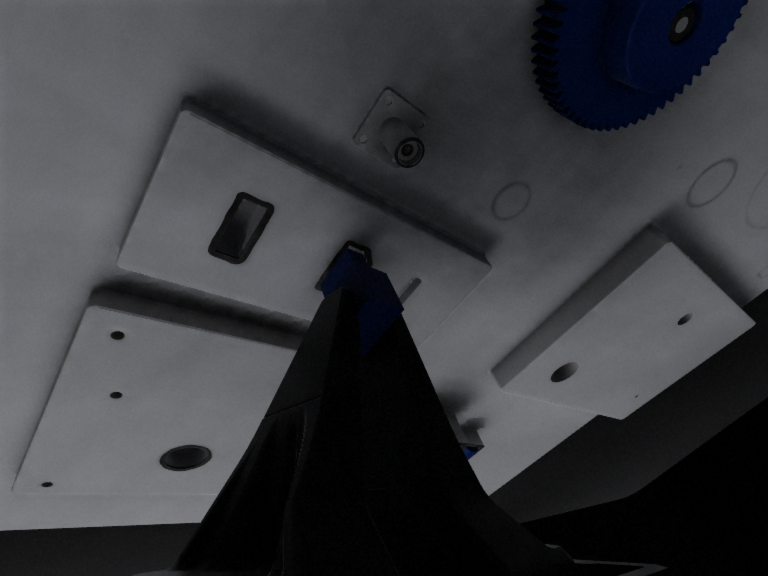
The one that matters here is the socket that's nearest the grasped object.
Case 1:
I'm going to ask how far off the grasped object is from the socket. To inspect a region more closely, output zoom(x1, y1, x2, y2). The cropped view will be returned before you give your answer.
zoom(270, 180, 440, 350)
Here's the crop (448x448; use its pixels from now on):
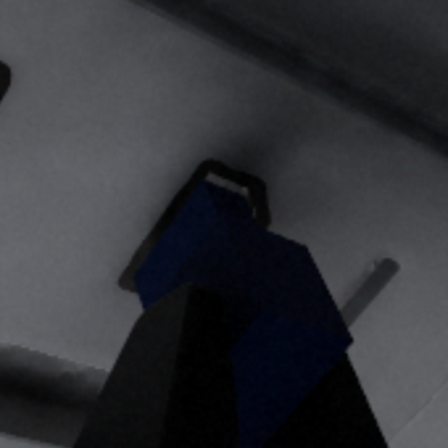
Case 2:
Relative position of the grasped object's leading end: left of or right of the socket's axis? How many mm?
Left, 1 mm
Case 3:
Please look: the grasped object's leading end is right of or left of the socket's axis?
Left
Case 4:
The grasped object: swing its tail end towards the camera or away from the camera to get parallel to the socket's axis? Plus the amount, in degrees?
Towards, 1°
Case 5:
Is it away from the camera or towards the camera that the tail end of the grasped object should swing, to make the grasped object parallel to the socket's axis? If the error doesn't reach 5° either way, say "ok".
ok
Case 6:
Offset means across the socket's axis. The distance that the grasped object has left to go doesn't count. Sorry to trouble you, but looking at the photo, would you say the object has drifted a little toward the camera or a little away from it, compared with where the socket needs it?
toward
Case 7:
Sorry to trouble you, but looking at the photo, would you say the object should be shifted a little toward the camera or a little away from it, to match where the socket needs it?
away
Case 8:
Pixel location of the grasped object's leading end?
[194, 239]
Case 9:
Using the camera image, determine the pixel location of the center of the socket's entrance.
[201, 239]
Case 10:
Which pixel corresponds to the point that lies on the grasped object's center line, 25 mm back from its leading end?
[250, 383]
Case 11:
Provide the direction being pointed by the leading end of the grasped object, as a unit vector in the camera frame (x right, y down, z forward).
[-0.31, -0.65, 0.70]
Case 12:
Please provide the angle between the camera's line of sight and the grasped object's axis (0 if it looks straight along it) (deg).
42°
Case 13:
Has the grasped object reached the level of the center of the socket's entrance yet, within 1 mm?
No
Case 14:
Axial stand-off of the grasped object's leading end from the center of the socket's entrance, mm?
4 mm
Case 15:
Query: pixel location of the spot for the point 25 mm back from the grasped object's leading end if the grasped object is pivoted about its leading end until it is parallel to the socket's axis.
[247, 382]
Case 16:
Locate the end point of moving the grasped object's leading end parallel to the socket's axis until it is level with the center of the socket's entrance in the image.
[187, 220]
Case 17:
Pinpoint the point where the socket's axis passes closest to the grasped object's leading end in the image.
[208, 258]
